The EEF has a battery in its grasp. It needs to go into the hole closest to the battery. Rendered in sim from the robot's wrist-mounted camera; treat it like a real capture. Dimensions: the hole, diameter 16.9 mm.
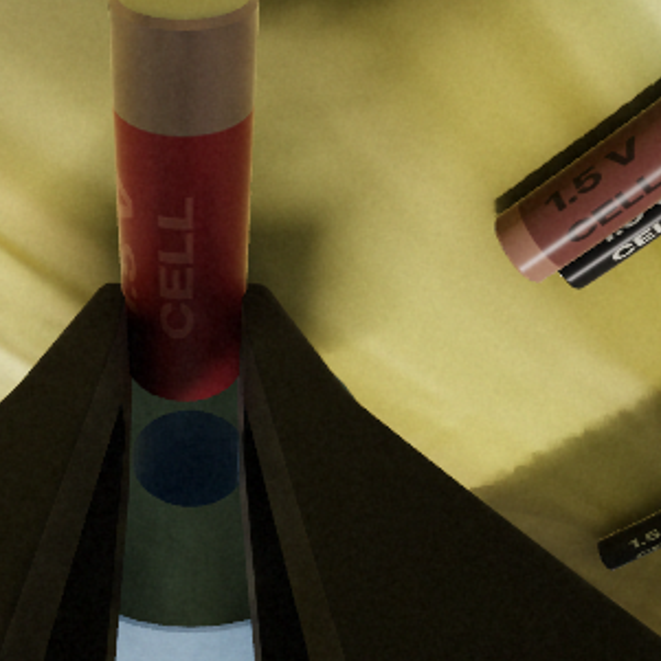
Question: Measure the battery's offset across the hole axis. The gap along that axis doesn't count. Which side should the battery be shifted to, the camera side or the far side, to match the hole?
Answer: The far side, 2.1 mm.

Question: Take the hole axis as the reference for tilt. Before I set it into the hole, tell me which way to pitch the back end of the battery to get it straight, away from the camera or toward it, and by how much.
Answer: Toward the camera by 6°

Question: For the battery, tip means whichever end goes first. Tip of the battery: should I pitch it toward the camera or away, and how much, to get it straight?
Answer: Away, 6°

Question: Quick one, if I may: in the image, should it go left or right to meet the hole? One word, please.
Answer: right

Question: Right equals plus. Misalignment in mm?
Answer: -0.7 mm
